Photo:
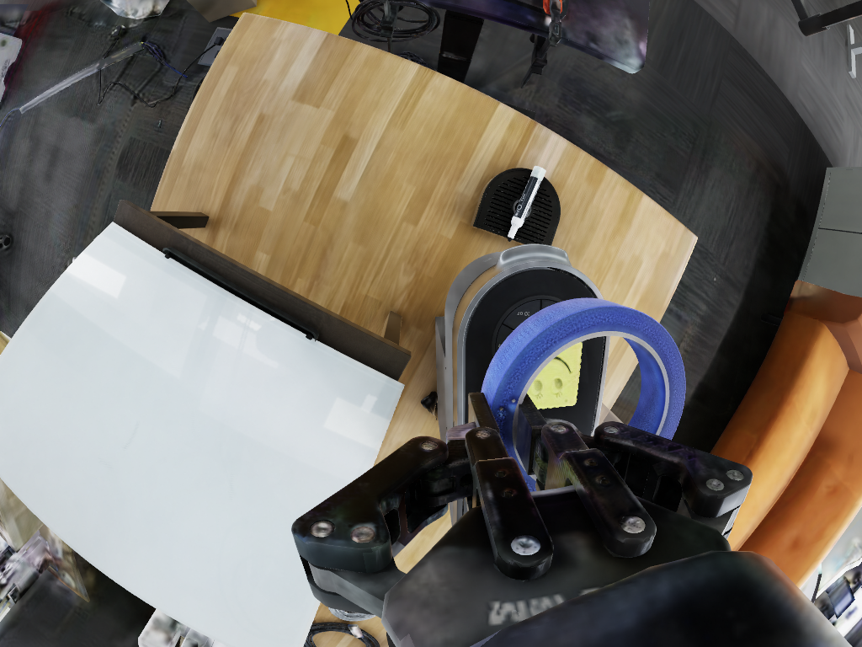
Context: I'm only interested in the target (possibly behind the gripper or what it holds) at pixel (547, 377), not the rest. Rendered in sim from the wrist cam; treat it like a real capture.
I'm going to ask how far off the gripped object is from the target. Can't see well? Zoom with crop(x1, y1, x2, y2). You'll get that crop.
crop(420, 230, 680, 490)
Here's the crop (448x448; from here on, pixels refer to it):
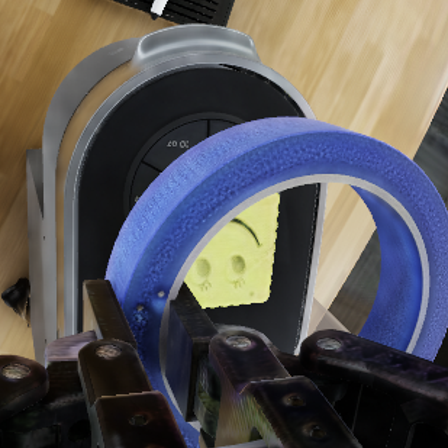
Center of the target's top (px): [218, 253]
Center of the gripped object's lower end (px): [272, 290]
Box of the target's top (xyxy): [154, 189, 281, 314]
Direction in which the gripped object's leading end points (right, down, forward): [-0.02, -0.20, 0.98]
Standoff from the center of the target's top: 68.5 mm
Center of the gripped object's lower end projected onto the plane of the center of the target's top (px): [202, 215]
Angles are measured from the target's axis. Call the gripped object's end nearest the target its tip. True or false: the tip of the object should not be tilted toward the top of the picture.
False
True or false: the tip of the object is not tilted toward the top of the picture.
True
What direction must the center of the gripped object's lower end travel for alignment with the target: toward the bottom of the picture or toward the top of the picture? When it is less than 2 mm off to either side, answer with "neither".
Down
